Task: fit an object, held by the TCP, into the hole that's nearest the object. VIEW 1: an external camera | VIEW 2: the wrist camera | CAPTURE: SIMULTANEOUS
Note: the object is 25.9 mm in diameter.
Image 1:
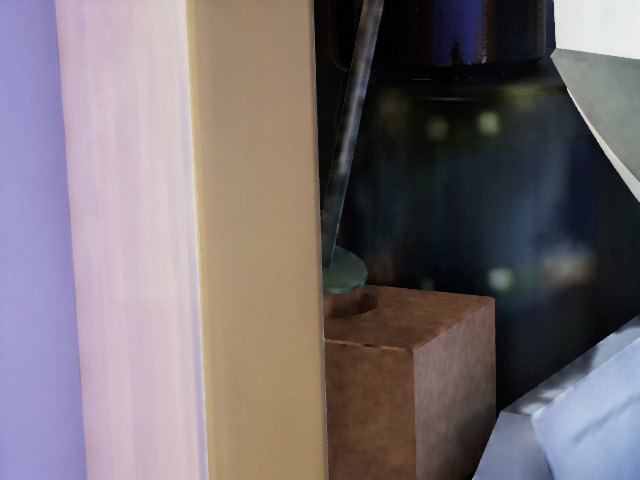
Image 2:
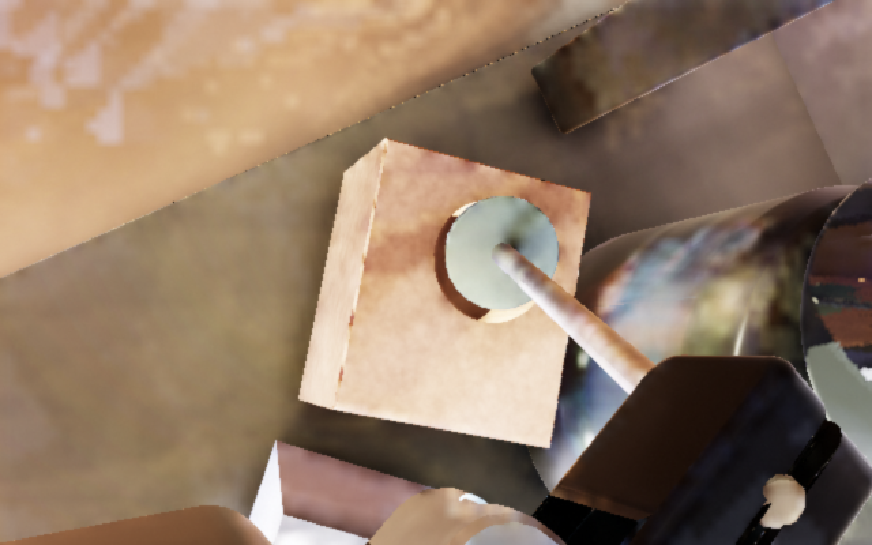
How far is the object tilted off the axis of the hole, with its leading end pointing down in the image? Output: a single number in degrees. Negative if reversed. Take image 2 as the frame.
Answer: -13
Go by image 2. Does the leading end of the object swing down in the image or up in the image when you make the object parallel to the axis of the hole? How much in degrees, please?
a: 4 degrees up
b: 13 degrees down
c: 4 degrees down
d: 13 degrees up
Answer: b
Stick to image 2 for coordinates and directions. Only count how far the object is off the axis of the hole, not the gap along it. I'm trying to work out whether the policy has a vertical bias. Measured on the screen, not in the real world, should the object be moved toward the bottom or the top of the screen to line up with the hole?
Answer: Bottom
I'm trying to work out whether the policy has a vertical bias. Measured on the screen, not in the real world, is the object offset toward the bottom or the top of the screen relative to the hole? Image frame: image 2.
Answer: Top
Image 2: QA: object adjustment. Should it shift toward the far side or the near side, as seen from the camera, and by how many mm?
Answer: Far side, 1.6 mm
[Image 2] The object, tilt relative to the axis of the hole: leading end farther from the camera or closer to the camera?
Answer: Farther
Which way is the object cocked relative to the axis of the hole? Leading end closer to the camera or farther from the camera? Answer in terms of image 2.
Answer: Farther
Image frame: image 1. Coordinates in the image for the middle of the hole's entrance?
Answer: [327, 303]
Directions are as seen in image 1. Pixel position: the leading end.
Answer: [320, 270]
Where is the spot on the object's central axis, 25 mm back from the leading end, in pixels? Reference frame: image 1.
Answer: [336, 190]
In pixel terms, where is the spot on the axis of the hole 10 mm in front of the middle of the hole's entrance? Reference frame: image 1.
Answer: [325, 268]
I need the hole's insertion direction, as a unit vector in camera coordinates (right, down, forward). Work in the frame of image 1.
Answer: [0.04, 0.97, 0.24]
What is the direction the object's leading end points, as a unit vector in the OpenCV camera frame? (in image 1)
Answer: [-0.17, 0.87, 0.47]
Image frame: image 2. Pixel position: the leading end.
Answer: [500, 252]
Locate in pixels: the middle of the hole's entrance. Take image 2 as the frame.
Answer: [492, 260]
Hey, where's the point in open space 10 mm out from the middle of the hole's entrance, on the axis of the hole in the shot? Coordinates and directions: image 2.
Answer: [508, 257]
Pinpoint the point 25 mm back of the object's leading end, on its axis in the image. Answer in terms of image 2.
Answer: [524, 274]
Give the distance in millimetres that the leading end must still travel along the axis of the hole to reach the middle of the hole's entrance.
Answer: 10.1 mm
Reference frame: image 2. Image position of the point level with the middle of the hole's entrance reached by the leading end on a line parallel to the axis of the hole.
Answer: [484, 256]
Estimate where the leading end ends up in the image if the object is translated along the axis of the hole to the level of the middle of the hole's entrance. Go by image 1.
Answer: [321, 305]
